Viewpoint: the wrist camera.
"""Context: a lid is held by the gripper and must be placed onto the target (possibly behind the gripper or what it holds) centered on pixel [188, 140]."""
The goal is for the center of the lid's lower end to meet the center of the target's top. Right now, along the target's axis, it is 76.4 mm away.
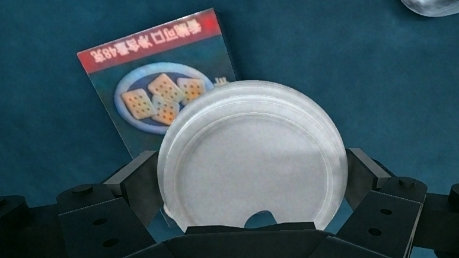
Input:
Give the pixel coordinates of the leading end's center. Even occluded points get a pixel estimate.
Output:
(256, 177)
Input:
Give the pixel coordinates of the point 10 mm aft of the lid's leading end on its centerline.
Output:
(255, 186)
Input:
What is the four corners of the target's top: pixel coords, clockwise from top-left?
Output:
(73, 51), (213, 6), (278, 209), (171, 233)
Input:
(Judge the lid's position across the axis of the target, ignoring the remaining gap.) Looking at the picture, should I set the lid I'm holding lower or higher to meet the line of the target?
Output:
lower
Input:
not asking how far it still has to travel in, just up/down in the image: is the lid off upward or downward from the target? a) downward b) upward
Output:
b
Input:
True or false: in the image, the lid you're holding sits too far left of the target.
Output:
False
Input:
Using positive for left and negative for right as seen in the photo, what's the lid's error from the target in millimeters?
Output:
-58.0 mm
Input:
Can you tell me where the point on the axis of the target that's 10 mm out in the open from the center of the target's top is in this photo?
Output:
(183, 144)
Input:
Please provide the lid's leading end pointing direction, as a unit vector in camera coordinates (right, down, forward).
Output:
[-0.09, -0.38, 0.92]
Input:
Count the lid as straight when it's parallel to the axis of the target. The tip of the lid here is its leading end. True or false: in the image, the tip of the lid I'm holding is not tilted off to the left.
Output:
False
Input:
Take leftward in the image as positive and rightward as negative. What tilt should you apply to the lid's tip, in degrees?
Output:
-6°
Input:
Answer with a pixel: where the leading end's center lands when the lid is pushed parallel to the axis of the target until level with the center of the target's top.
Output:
(268, 131)
